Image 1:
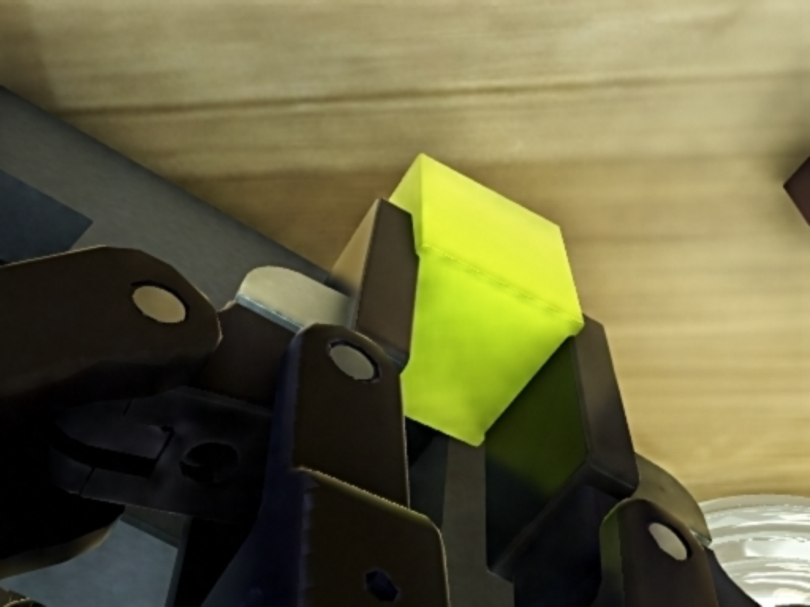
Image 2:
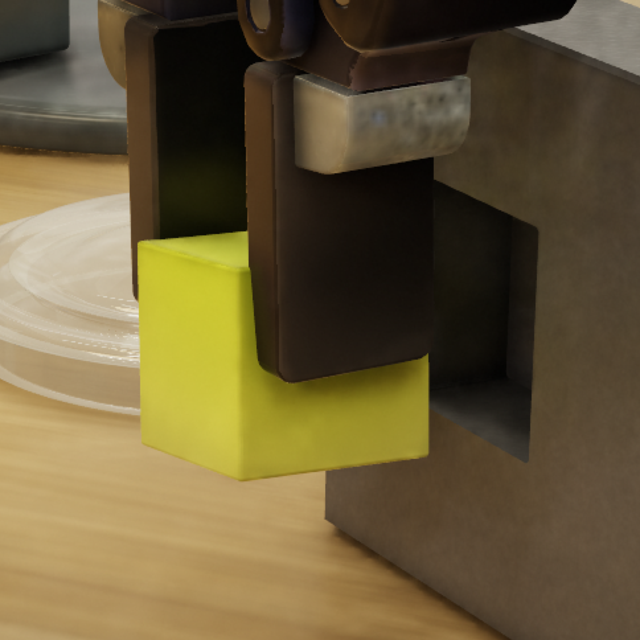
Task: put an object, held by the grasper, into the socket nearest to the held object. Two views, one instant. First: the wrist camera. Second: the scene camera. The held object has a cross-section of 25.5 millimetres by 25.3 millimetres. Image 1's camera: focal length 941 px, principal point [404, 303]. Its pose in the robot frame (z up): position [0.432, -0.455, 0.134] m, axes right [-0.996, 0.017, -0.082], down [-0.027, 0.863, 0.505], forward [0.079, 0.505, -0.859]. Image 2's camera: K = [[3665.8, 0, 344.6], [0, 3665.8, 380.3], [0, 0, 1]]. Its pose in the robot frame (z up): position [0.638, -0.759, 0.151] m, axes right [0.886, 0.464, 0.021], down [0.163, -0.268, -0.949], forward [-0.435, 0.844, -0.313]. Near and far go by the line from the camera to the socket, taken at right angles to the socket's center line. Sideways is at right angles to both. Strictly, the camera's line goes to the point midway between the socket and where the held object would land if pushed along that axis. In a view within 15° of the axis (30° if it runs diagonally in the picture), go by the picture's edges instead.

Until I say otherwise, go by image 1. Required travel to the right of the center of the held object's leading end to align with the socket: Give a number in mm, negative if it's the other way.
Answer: 2.2

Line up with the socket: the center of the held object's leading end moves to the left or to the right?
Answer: right

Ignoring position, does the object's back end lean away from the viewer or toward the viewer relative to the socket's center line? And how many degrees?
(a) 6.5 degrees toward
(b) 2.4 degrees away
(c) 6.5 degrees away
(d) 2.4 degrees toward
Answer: d

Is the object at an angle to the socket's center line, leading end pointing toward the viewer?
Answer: no

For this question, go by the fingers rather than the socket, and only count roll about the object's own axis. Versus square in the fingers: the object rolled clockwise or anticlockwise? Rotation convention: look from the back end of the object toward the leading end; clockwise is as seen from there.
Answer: anticlockwise

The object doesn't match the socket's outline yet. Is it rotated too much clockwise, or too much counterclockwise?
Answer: It's rotated too much counterclockwise.
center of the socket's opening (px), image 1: [367, 431]
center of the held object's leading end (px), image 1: [403, 360]
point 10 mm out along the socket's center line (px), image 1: [399, 389]
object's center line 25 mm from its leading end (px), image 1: [493, 241]
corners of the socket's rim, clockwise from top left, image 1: [302, 336], [450, 417], [441, 540], [264, 448]
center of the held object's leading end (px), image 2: [375, 337]
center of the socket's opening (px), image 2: [468, 314]
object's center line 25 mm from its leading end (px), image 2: [197, 358]
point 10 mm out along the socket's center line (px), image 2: [400, 324]
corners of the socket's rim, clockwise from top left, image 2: [410, 167], [538, 228], [528, 464], [403, 393]
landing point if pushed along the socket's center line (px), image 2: [477, 322]
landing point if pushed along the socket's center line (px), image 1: [355, 423]
